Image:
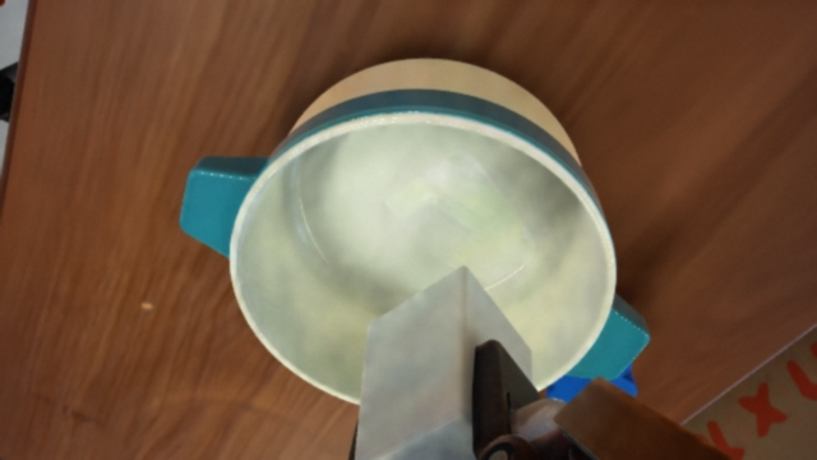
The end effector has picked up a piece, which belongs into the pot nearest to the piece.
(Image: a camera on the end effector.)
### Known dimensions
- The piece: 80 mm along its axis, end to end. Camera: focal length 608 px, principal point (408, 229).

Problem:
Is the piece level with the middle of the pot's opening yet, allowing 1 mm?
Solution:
no
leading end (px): (449, 337)
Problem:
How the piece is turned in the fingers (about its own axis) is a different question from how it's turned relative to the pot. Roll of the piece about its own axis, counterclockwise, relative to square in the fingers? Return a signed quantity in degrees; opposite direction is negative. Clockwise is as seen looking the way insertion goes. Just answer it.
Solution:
-1
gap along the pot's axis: 19.6 mm
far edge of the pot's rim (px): (409, 412)
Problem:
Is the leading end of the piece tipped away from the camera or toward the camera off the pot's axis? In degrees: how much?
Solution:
11 degrees away
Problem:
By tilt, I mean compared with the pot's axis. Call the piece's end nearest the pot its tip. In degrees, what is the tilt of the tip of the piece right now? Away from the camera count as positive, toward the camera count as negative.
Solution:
+11°
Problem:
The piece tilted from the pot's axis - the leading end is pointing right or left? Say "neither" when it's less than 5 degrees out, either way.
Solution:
neither
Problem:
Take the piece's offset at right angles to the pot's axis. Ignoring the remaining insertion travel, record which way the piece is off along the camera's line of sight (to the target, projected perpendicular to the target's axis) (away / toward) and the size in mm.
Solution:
Toward, 1.0 mm
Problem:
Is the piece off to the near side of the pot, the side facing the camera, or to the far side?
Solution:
near
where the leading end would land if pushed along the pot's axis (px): (452, 294)
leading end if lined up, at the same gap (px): (412, 336)
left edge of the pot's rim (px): (236, 277)
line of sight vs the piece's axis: 33 degrees
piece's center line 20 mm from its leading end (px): (449, 379)
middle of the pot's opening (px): (417, 293)
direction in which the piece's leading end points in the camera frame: [0.07, -0.39, 0.92]
